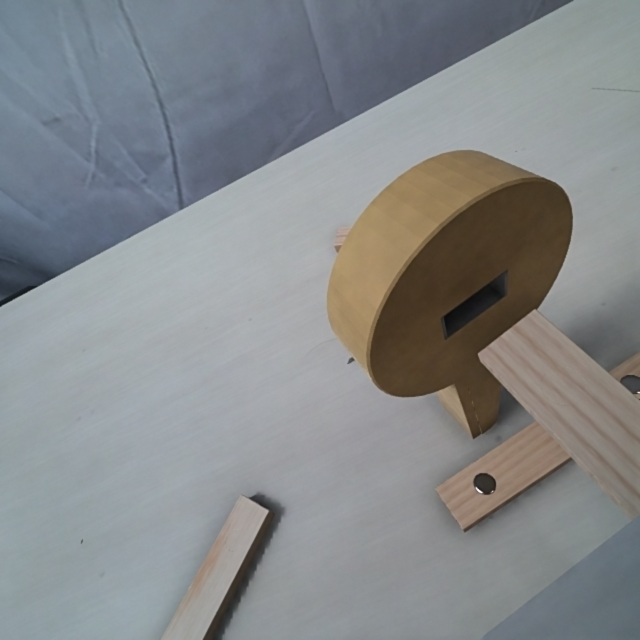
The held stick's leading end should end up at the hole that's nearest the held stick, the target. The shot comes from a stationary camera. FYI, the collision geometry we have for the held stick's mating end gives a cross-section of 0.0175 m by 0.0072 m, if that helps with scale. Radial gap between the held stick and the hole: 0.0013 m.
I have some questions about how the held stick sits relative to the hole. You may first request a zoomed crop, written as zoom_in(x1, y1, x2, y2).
zoom_in(310, 170, 640, 500)
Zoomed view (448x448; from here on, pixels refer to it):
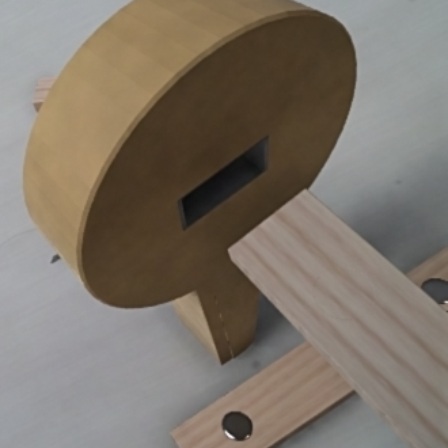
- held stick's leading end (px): (266, 224)
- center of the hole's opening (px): (224, 184)
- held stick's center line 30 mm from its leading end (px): (406, 360)
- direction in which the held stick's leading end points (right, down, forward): [-0.49, -0.69, 0.53]
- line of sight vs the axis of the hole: 62°
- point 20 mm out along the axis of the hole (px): (308, 249)
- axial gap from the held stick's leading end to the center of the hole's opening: 10.9 mm
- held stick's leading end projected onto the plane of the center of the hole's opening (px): (224, 191)
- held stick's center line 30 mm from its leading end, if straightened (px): (421, 346)
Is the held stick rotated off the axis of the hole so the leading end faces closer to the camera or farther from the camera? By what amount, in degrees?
closer, 8°
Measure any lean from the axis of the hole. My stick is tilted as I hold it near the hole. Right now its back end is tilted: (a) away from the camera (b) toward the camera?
a
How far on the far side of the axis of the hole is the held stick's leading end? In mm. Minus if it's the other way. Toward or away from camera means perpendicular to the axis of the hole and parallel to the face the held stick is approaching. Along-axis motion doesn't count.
+1.8
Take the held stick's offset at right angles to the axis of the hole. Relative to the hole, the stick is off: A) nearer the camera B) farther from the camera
B
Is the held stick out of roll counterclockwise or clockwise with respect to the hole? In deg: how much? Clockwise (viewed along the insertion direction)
counterclockwise, 12°
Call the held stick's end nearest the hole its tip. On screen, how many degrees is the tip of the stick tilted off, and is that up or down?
6°, up
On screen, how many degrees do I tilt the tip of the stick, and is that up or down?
6°, down
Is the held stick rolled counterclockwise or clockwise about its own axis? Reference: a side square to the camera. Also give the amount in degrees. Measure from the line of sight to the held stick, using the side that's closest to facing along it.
clockwise, 11°
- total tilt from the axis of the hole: 10°
